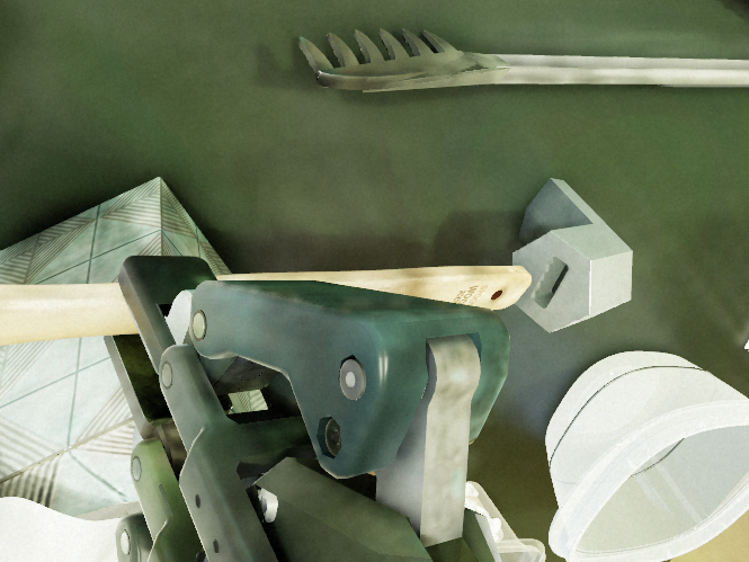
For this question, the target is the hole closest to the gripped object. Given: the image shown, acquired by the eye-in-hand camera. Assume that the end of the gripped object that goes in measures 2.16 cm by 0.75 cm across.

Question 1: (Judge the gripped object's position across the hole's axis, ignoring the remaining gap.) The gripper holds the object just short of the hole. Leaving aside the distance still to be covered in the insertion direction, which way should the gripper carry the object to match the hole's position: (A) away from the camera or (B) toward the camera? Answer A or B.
B
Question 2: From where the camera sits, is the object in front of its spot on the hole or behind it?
behind
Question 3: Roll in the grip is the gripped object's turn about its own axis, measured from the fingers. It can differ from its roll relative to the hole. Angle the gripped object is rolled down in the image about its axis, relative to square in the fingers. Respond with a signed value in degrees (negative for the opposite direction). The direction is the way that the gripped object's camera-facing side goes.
7
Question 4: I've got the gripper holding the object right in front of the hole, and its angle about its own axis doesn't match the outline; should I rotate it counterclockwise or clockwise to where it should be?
Rotate it 8° counterclockwise.
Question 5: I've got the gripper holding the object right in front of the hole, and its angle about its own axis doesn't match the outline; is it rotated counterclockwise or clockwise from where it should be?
It's rotated 8° clockwise from where it should be.
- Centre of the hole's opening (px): [549, 282]
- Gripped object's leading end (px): [520, 286]
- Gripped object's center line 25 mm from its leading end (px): [486, 289]
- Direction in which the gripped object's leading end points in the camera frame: [0.69, -0.02, 0.72]
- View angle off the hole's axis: 33°
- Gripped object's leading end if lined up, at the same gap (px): [546, 283]
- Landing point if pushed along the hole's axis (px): [523, 285]
